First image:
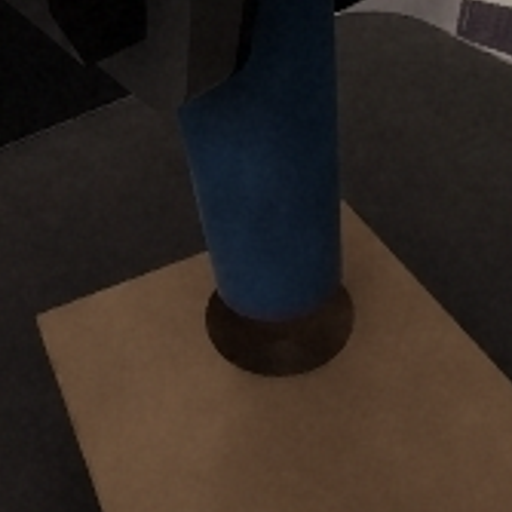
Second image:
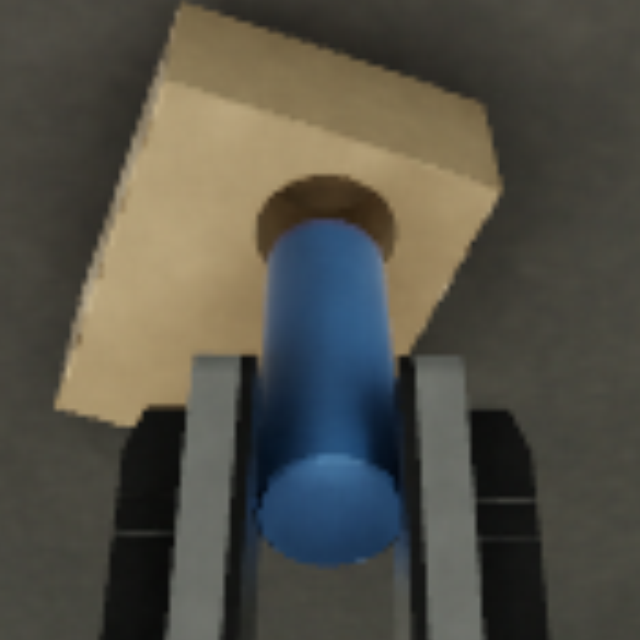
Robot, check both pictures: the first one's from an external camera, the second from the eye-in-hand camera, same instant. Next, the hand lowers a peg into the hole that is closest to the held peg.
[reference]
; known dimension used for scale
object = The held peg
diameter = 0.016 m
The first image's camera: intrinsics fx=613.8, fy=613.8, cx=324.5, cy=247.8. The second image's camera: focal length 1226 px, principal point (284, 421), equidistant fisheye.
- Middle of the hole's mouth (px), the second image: (325, 234)

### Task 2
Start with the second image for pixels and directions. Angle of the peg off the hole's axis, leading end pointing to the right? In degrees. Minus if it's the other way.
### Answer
0

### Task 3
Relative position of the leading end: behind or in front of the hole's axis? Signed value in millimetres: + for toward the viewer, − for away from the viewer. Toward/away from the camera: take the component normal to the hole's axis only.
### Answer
0
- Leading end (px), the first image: (279, 276)
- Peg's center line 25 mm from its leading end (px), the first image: (257, 96)
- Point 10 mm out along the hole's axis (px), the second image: (326, 277)
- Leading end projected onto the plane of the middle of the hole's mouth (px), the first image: (280, 313)
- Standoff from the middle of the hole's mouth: 8 mm
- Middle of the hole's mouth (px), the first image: (280, 312)
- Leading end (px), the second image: (324, 267)
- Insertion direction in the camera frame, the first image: [-0.04, 0.70, 0.72]

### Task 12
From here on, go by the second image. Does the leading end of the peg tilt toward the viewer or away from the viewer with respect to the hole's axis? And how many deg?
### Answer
Away, 6 degrees

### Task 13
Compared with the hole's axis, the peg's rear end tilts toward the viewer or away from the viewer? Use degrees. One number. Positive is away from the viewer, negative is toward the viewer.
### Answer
-6
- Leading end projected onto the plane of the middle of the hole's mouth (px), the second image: (324, 235)
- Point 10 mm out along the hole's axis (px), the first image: (279, 262)
